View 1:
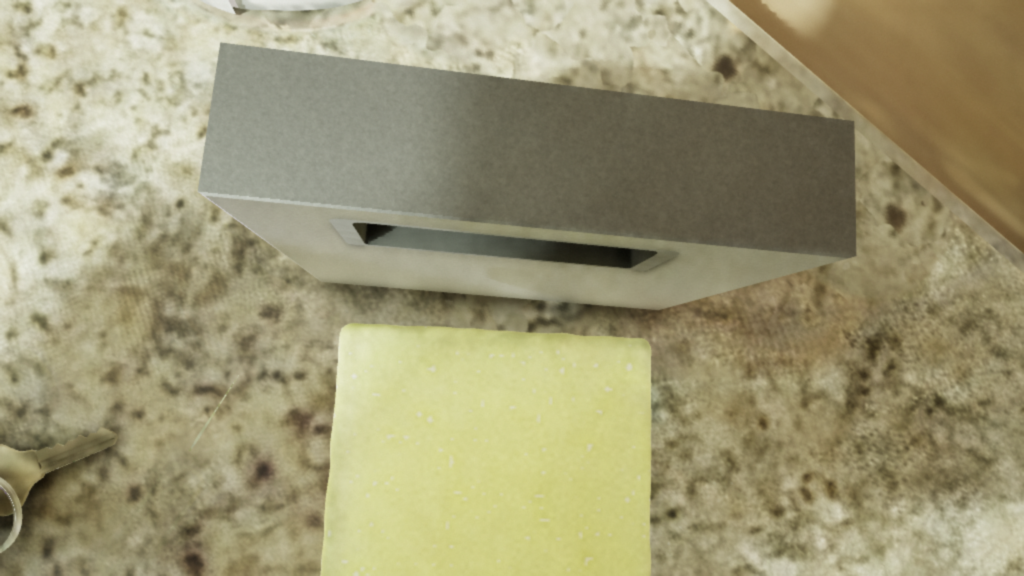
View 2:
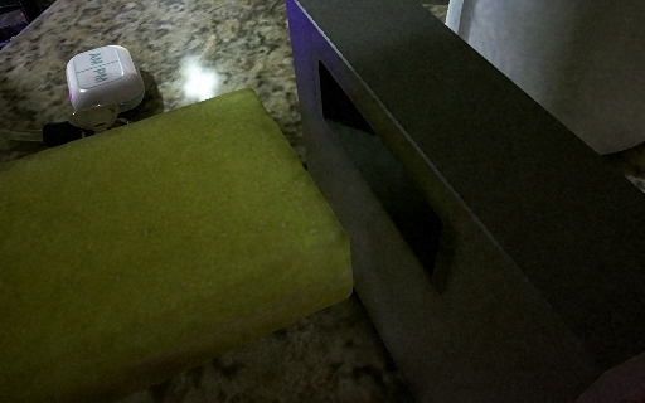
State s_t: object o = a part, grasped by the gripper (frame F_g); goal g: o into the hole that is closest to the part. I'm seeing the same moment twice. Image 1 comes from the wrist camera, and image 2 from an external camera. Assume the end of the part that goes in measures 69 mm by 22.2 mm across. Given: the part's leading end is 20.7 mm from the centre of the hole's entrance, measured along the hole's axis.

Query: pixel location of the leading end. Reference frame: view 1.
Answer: (496, 331)
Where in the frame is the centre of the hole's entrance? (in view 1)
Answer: (505, 247)
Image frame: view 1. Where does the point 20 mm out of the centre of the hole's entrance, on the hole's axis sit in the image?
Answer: (499, 329)
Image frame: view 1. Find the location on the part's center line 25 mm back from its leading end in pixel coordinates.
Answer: (491, 440)
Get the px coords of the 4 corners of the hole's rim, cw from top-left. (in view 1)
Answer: (350, 221), (662, 251), (630, 268), (364, 244)
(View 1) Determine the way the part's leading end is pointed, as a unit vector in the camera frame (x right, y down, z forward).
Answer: [0.04, -0.99, 0.15]
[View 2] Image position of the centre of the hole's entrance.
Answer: (369, 157)
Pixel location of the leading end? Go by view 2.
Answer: (299, 175)
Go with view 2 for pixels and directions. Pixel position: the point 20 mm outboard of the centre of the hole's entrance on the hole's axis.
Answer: (303, 181)
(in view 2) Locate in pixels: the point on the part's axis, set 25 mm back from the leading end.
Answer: (209, 208)
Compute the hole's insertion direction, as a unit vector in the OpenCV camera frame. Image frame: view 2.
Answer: [0.92, -0.34, 0.20]
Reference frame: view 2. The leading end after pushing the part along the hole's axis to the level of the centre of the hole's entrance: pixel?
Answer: (368, 151)
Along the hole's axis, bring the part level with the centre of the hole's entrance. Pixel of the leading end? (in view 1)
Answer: (502, 245)
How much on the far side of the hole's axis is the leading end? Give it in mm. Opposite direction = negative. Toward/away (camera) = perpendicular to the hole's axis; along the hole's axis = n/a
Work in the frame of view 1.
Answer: -1.8
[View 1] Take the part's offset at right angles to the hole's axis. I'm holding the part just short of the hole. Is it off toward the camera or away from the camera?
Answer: It's off toward the camera.
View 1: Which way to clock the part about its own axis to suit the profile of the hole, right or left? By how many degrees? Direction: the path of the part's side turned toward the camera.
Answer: 5° right
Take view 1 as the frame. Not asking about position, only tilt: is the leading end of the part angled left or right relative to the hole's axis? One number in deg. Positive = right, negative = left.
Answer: -2
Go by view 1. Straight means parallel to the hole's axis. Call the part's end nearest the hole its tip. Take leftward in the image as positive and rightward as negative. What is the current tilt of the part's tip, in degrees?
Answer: 2°
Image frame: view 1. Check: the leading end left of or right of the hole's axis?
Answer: Left
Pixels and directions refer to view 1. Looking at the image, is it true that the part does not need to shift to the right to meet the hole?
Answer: No
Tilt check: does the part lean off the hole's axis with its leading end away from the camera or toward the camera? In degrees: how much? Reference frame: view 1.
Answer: 1° away
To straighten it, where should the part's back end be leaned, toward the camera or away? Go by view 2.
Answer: It should be leaned away from the camera.
